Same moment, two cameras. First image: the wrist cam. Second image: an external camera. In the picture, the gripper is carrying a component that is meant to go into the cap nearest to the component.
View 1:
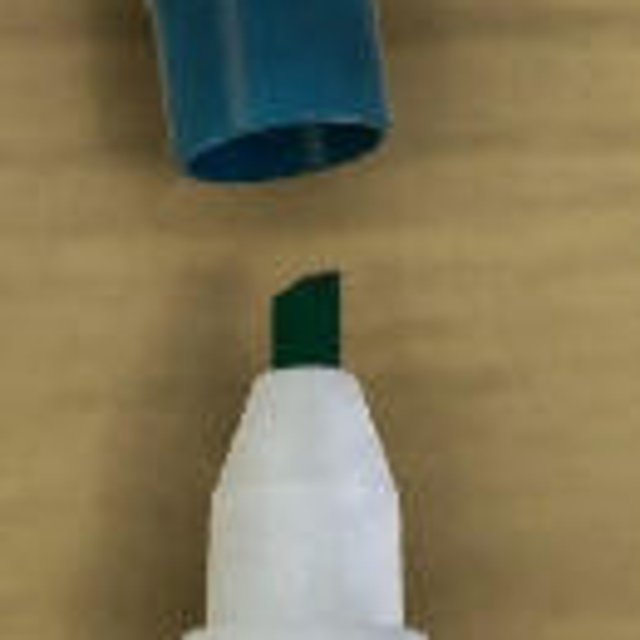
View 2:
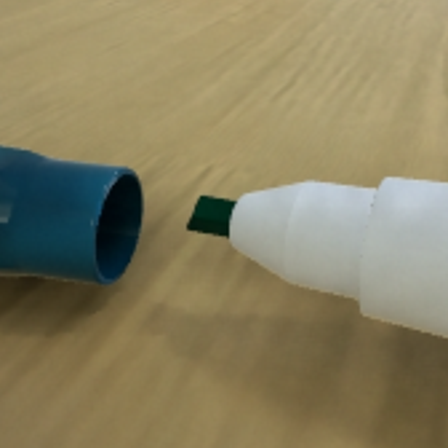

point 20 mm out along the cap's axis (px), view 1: (323, 451)
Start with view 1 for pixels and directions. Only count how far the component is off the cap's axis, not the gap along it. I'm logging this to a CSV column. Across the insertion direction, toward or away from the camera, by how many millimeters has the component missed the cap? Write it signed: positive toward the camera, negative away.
2.5
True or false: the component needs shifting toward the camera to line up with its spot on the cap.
False
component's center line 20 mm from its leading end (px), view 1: (310, 571)
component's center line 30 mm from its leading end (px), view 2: (425, 257)
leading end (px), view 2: (186, 214)
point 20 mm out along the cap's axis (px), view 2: (277, 245)
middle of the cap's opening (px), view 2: (120, 226)
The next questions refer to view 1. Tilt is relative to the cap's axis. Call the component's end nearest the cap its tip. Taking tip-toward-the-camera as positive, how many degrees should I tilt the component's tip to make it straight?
4.0 degrees
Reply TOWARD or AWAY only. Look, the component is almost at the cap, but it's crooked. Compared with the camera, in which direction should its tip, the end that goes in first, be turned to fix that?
TOWARD
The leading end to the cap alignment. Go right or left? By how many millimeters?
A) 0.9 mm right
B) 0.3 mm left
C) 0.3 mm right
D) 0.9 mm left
D
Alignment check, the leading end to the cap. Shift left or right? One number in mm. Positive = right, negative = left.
-0.9
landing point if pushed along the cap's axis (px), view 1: (295, 139)
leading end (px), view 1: (312, 267)
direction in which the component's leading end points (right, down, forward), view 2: [-0.97, -0.13, 0.23]
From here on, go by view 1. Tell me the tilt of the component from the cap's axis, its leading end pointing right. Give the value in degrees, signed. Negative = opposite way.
8.1
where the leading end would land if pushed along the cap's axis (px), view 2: (120, 206)
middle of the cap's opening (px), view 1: (283, 152)
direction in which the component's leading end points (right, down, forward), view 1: [0.02, -1.00, 0.06]
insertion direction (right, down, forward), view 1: [-0.13, -0.99, 0.01]
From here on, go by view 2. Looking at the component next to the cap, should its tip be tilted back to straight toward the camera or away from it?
Its tip should be tilted back toward the camera.
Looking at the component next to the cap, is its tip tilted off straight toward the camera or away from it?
Its tip is tilted off away from the camera.
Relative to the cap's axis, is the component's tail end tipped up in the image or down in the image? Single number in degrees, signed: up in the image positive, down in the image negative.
-2.9
